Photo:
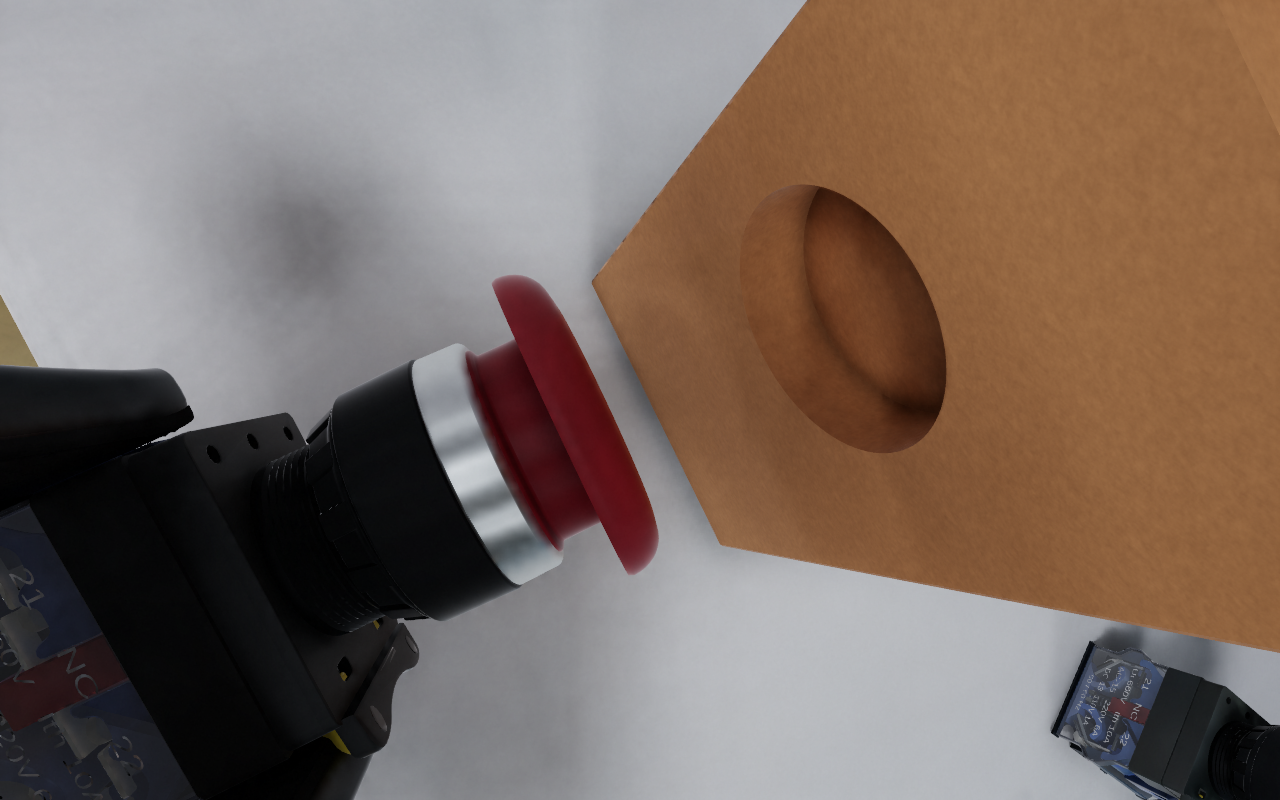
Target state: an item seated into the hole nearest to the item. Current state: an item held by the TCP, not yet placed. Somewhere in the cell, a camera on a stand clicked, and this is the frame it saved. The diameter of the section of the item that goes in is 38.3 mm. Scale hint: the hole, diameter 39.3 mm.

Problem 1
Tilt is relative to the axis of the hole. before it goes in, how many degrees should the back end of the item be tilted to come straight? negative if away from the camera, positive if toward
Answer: +12.8°
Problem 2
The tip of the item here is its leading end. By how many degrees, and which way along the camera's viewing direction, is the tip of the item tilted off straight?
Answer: 12.8° toward the camera
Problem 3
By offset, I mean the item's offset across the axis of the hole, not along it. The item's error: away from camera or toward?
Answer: Toward the camera.
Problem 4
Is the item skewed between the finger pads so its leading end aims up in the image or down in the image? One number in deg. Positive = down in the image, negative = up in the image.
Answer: +0.5
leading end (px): [605, 408]
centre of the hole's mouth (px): [827, 326]
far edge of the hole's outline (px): [762, 356]
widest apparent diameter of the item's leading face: 294 px
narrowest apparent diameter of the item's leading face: 15 px
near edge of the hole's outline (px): [923, 281]
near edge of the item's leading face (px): [611, 399]
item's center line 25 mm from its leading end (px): [412, 498]
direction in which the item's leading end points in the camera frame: [0.90, -0.42, 0.10]
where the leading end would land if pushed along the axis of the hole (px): [821, 301]
